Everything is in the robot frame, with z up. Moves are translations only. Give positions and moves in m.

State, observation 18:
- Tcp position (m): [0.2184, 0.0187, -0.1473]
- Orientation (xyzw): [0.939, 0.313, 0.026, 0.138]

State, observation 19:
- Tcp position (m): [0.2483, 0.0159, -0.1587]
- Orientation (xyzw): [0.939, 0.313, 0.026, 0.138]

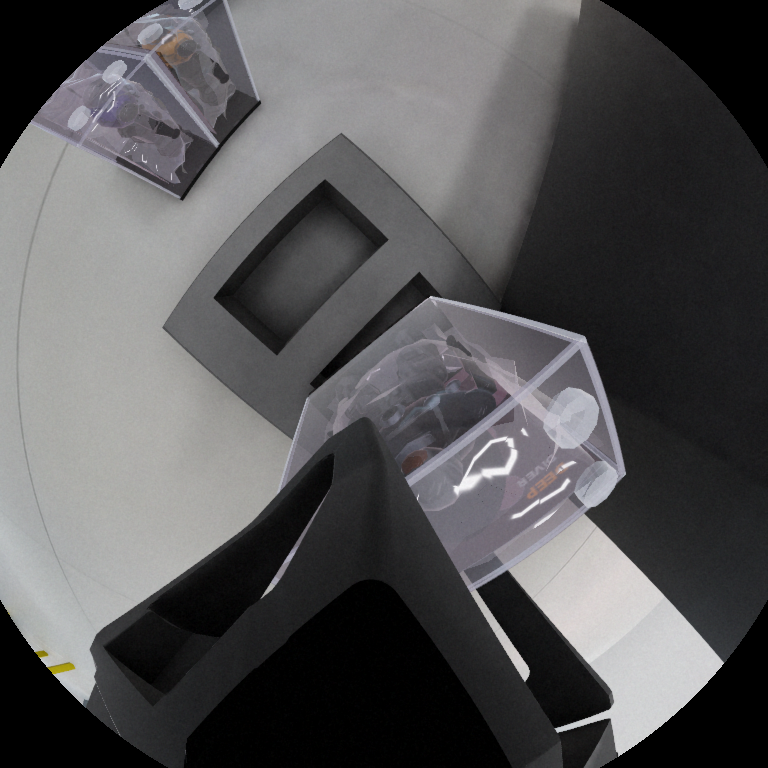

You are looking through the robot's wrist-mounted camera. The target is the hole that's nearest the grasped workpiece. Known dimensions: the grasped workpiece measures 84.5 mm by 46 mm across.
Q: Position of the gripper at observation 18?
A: [0.2184, 0.0187, -0.1473]

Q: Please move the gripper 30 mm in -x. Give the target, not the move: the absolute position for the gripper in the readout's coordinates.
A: [0.2183, 0.0159, -0.1587]
